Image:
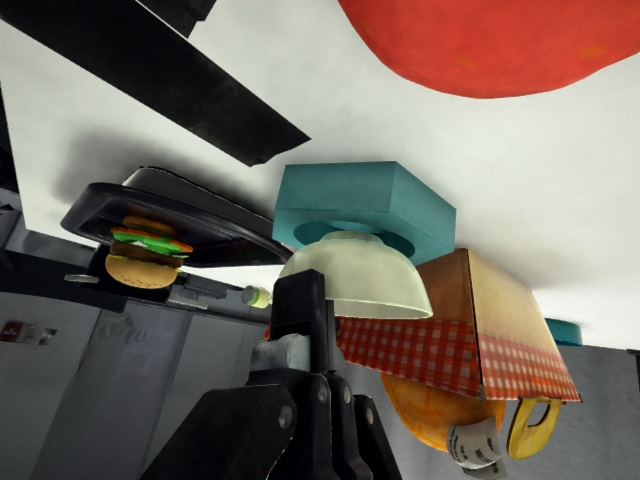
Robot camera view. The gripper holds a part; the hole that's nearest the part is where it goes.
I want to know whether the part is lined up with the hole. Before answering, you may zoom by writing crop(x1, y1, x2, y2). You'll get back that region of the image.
crop(250, 60, 530, 340)
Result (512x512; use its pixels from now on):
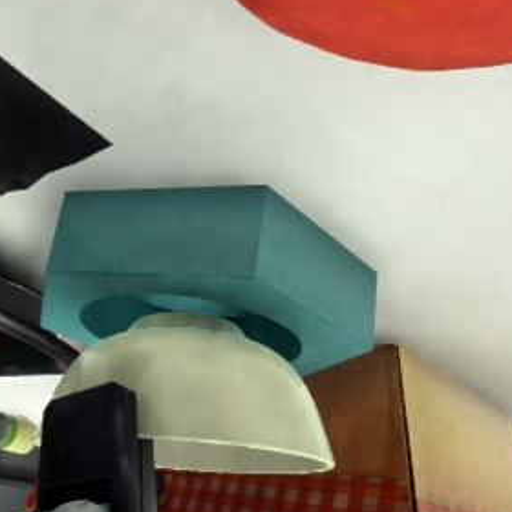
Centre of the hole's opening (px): (187, 338)
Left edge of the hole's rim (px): (79, 320)
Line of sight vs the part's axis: 72°
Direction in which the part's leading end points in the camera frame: [0.09, -0.95, 0.31]
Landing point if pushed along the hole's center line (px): (188, 316)
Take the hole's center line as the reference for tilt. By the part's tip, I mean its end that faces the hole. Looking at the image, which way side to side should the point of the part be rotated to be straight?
Right
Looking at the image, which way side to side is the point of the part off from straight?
Left
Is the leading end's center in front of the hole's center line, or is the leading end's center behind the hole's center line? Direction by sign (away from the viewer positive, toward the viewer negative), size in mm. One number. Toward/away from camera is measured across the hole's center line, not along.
-21
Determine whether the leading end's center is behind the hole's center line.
No
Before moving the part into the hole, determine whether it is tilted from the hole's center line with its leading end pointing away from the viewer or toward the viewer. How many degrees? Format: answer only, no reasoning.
0°
